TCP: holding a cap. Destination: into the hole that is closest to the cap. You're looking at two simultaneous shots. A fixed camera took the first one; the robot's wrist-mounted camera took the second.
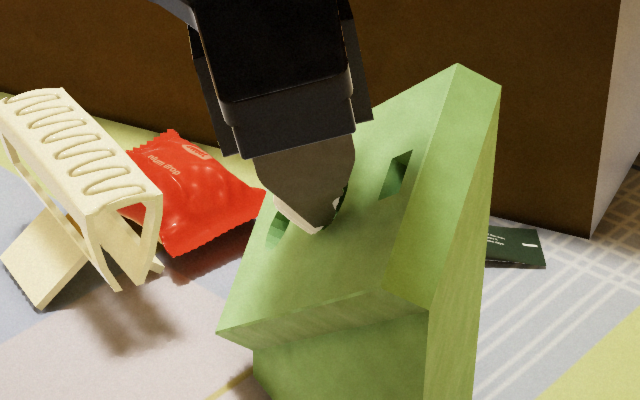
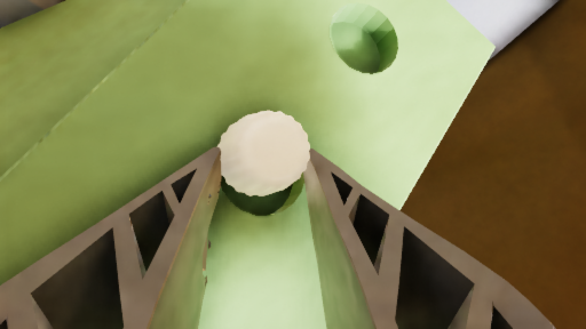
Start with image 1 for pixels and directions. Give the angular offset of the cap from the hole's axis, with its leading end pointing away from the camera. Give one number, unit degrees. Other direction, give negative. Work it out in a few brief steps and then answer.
If it were straight, the cap would be seen about 72° from end-on
It's seen about 69° from end-on
Its rear end leans 72 - 69 = 3° toward the camera, so its leading end points away from the camera
Answer: 3
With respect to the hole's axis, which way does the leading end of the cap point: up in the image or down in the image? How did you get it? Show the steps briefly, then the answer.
Leading end at [323, 210]
10 mm back along its center line: [294, 192]
If it were straight, that would be at [292, 195]
The difference has a component of 3.5 px up in the image
At about 3.63 px/mm, that's 3.5 / 3.63 = 1.0 mm
Its rear end leans asin(1.0 / 10) = 6° that way, so its leading end points down in the image
Answer: Down
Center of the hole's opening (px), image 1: [332, 202]
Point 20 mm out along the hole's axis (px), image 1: [269, 172]
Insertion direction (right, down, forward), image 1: [0.86, 0.41, 0.30]
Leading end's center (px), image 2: [256, 156]
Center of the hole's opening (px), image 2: [263, 170]
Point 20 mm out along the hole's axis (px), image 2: [294, 148]
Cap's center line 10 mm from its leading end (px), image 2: [270, 150]
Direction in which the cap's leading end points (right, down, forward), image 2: [-0.31, 0.07, 0.95]
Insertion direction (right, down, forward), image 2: [-0.30, 0.18, 0.94]
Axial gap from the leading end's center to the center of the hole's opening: 1.2 mm
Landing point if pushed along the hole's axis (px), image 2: [255, 157]
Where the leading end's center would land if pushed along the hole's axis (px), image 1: [327, 211]
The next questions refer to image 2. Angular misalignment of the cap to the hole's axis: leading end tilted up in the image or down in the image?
Up
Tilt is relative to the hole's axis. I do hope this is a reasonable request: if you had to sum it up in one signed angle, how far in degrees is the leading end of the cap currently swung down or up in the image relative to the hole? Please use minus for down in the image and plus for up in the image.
+6°
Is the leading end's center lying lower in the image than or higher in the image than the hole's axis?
Higher
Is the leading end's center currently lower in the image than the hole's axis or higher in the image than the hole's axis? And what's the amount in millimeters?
Higher, 2.6 mm
